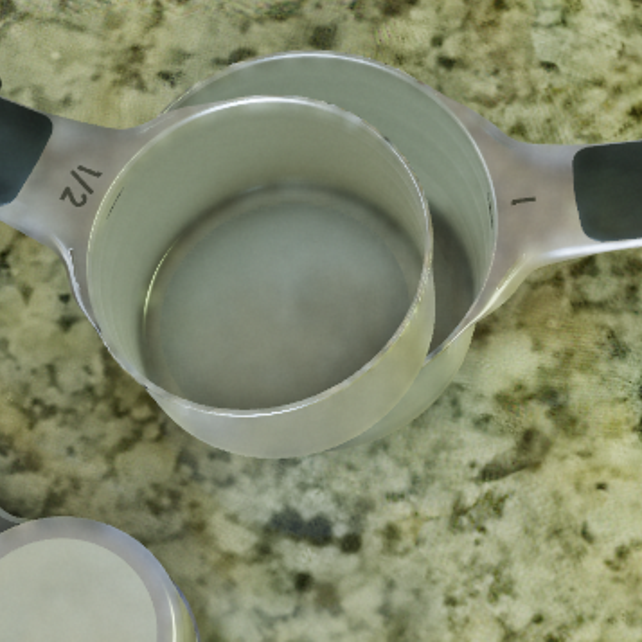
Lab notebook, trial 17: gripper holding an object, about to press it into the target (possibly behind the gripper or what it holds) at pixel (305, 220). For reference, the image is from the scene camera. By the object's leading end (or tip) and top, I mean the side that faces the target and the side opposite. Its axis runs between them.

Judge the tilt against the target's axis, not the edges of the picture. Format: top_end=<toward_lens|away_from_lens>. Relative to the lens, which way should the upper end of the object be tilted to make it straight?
top_end=toward_lens

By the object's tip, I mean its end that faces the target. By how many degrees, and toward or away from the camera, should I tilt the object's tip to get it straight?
2 degrees, away from the camera.

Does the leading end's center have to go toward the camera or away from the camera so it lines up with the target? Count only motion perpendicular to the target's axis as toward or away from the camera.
Away

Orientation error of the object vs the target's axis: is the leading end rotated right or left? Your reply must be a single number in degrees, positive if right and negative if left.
7

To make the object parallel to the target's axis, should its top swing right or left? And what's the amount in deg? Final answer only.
Right, 7 deg
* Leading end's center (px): (284, 318)
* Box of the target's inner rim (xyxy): [119, 55, 494, 396]
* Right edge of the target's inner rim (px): (493, 198)
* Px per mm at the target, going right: 4.5
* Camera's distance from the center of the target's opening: 59.5 cm
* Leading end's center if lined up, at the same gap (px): (303, 208)
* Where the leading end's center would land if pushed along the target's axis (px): (286, 329)
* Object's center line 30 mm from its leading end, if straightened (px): (277, 262)
